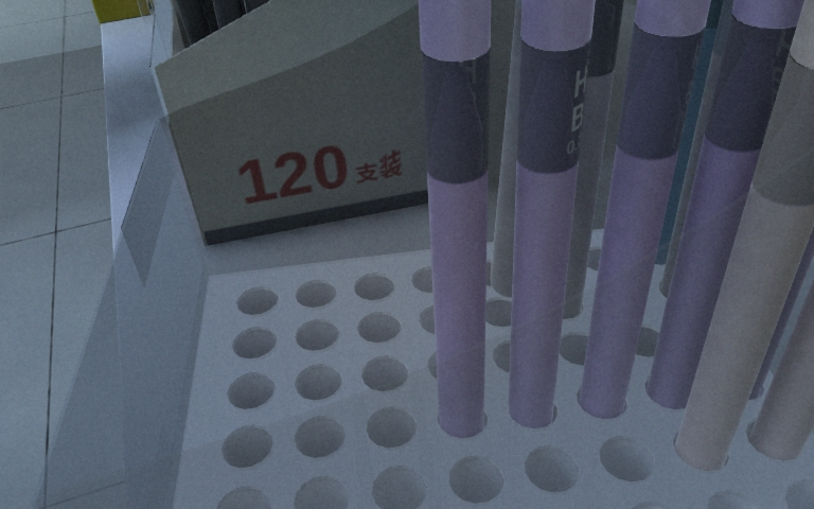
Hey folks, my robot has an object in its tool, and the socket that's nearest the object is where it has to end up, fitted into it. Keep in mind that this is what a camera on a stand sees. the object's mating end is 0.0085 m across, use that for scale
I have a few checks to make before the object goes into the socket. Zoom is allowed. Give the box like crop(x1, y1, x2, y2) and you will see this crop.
crop(450, 230, 570, 350)
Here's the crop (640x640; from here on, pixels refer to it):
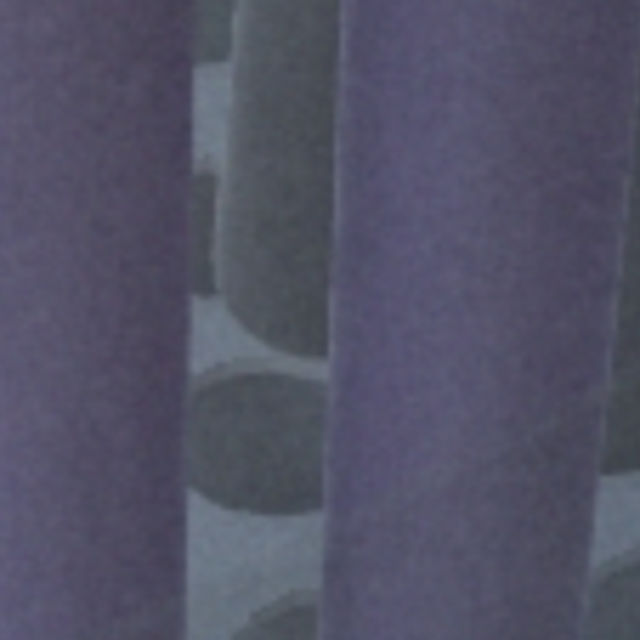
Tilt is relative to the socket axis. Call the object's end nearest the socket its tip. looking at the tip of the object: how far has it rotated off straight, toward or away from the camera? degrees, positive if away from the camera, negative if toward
+8°
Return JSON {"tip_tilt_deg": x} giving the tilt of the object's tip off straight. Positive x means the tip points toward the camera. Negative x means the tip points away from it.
{"tip_tilt_deg": -8}
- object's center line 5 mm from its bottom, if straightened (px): (319, 198)
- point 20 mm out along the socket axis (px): (287, 57)
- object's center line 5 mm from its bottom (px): (325, 212)
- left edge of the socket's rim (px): (156, 428)
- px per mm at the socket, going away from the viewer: 16.6
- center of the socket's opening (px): (273, 434)
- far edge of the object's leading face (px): (319, 213)
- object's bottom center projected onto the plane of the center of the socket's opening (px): (309, 425)
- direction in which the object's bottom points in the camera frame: [0.02, 0.67, 0.74]
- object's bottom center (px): (315, 292)
